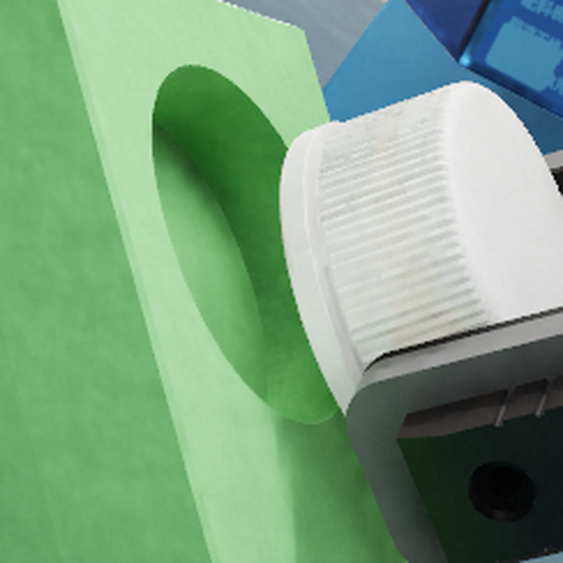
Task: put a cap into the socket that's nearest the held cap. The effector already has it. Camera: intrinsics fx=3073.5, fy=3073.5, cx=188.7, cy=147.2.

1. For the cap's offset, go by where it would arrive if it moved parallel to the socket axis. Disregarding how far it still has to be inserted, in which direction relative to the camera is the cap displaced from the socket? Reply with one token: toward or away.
away
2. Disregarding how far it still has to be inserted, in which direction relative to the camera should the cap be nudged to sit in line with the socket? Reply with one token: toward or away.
toward
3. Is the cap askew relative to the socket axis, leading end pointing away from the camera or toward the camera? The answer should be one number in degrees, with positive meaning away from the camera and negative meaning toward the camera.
-0.5
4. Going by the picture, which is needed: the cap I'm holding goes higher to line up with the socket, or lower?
higher
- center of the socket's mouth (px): [255, 242]
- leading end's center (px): [367, 302]
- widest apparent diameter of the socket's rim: 381 px
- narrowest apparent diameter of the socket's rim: 150 px
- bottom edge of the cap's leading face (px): [428, 475]
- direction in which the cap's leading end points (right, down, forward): [-0.86, 0.32, 0.39]
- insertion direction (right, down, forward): [-0.85, 0.35, 0.40]
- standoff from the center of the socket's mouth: 6 mm
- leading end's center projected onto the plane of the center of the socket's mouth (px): [320, 320]
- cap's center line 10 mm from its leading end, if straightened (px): [451, 269]
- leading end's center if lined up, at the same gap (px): [302, 223]
